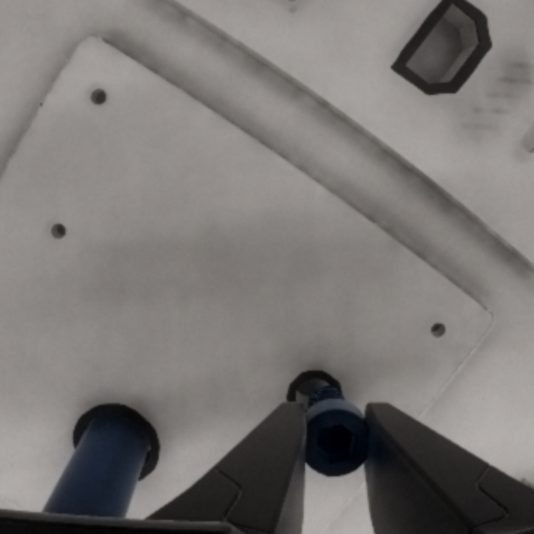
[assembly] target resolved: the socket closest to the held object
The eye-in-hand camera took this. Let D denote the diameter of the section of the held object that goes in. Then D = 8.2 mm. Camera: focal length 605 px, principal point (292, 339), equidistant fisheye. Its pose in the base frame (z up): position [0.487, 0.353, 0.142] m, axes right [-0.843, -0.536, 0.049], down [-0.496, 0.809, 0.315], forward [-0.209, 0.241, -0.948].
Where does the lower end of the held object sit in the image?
(326, 403)
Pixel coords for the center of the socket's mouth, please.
(314, 396)
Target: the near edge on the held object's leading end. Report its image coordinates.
(322, 385)
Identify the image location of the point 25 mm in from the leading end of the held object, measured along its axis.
(334, 438)
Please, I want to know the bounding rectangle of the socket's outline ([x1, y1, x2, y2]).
[295, 378, 333, 413]
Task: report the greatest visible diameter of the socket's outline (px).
38 px
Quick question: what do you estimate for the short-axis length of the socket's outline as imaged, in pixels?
35 px
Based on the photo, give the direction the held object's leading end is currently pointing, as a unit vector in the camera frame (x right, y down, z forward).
[0.00, -0.15, 0.99]
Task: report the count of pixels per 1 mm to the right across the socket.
4.4
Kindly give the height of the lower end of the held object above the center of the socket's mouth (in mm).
5 mm
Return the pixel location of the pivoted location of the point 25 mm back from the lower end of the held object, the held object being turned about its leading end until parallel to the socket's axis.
(339, 459)
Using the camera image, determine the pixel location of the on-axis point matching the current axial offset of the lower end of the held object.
(316, 405)
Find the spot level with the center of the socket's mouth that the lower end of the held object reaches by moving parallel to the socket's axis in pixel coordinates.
(324, 394)
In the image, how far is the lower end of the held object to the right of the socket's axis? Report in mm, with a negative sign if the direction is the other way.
2
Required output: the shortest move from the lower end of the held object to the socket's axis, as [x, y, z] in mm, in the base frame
[1.6, 1.5, 0.0]
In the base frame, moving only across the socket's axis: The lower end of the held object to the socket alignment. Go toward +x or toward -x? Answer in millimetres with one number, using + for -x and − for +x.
-2
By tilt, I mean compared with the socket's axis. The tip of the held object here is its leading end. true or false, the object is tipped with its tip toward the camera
false
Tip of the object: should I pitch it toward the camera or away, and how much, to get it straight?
Toward, 10°
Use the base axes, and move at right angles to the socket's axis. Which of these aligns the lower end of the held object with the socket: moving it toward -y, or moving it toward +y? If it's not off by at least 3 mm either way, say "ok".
ok
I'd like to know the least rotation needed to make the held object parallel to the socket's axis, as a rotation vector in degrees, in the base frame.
[-7, -7, 0]
